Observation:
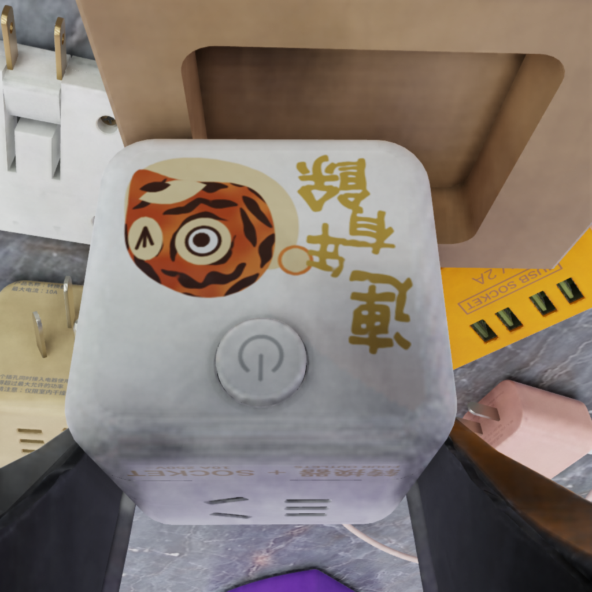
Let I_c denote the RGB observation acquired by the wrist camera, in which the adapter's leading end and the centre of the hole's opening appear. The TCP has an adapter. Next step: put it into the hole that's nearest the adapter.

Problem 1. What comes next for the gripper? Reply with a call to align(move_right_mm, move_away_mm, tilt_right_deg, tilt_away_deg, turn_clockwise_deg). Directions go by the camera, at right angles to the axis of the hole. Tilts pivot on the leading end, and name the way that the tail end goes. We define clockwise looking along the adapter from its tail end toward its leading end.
align(17.7, -13.2, -1, 4, 1)
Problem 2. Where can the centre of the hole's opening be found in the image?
(355, 167)
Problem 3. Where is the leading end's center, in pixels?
(269, 221)
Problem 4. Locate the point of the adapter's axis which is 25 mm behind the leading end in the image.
(267, 327)
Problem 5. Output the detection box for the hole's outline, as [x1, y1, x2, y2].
[175, 44, 577, 244]
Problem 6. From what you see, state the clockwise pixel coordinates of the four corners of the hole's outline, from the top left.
(175, 44), (577, 54), (469, 244), (210, 240)
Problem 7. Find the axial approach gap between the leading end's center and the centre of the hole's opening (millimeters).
4.3
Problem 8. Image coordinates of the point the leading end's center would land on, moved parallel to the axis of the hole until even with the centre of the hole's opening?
(269, 203)
